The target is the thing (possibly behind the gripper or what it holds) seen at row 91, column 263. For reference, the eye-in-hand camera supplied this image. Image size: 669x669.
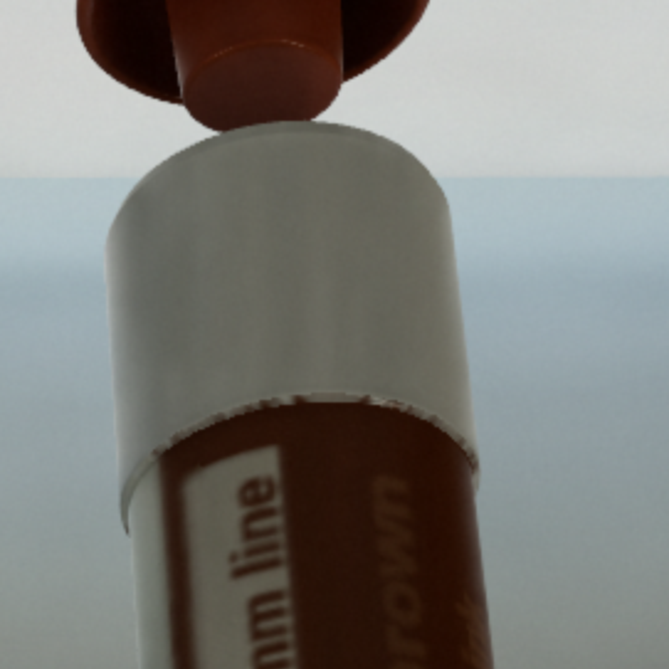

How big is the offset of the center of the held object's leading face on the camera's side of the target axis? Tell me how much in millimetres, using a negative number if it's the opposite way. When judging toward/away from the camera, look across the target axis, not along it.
0.1

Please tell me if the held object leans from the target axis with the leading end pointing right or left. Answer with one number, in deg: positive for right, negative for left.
0

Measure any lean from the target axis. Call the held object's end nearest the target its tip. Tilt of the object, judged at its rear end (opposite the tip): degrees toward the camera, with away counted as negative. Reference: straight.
5°

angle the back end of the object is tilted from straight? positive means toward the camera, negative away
+5°
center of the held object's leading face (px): (274, 225)
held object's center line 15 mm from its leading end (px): (298, 469)
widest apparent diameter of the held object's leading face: 349 px
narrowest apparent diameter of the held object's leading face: 212 px
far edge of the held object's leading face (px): (284, 327)
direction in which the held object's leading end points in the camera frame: [-0.01, -0.91, 0.42]
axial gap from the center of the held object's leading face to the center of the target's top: 8.2 mm
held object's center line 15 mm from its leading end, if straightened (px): (300, 481)
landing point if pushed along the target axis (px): (260, 91)
